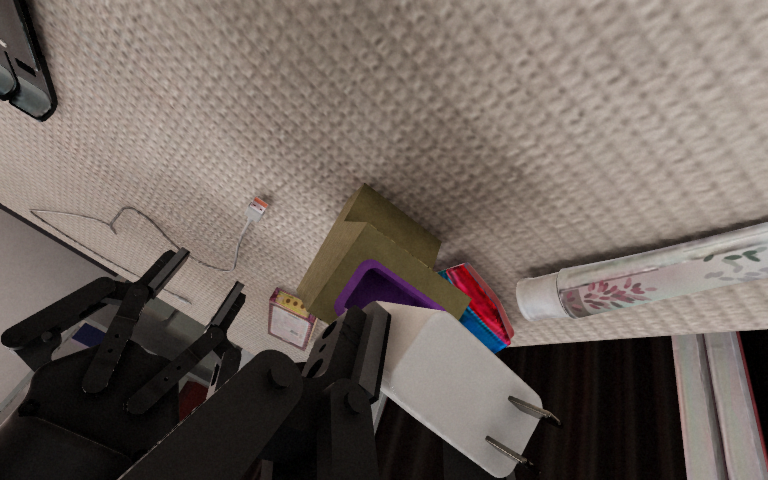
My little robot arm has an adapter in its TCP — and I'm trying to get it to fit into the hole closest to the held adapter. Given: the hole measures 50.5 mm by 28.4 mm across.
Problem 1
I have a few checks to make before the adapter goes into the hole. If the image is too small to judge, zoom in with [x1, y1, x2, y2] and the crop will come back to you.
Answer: [240, 140, 580, 480]
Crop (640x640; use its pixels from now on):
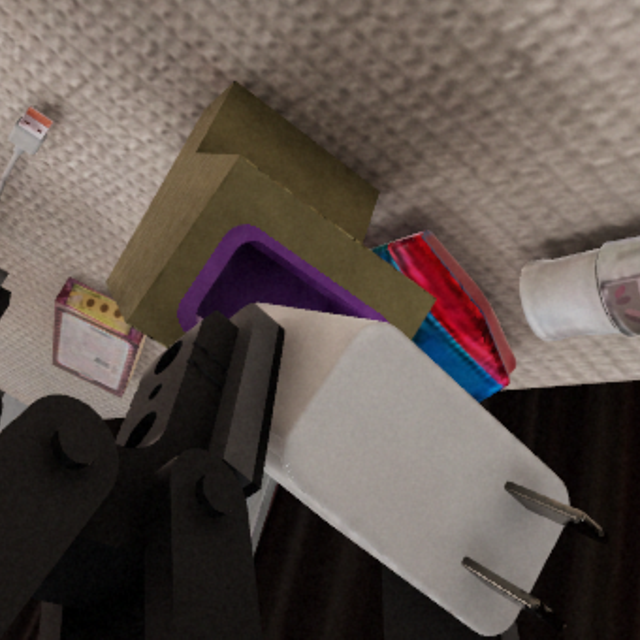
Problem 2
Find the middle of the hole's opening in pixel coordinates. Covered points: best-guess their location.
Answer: [290, 325]
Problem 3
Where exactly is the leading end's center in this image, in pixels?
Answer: [298, 414]
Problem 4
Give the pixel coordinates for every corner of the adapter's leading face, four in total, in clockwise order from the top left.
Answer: [253, 291], [410, 429], [343, 535], [172, 397]
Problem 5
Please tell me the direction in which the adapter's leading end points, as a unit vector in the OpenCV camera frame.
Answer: [-0.38, 0.09, 0.92]
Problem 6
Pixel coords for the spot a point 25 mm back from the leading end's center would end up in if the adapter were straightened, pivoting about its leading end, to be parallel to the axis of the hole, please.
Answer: [347, 464]
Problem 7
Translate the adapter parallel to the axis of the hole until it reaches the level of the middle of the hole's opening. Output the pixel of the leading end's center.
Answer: [237, 351]
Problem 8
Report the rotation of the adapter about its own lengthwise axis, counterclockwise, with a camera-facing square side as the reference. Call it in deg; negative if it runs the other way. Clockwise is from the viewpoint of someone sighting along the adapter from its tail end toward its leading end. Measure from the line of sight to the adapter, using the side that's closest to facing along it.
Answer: -13
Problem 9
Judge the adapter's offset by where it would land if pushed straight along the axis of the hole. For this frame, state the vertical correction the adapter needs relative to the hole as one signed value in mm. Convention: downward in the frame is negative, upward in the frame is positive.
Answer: +6.2 mm
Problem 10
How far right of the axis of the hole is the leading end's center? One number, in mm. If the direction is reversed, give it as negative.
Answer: -15.1
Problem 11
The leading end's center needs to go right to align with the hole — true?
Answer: Yes
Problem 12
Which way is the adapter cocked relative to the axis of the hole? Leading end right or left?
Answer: Left
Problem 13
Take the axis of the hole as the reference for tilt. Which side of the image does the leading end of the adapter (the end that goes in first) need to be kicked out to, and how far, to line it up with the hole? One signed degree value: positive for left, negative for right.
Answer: -5°
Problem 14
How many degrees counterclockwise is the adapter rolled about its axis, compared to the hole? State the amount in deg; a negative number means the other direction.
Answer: -7
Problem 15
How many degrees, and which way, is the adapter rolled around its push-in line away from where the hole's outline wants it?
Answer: 7° clockwise.
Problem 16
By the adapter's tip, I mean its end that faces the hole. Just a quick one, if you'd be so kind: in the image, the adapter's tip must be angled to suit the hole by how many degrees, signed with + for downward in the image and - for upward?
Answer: -8°
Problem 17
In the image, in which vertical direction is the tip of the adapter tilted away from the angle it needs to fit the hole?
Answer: Down
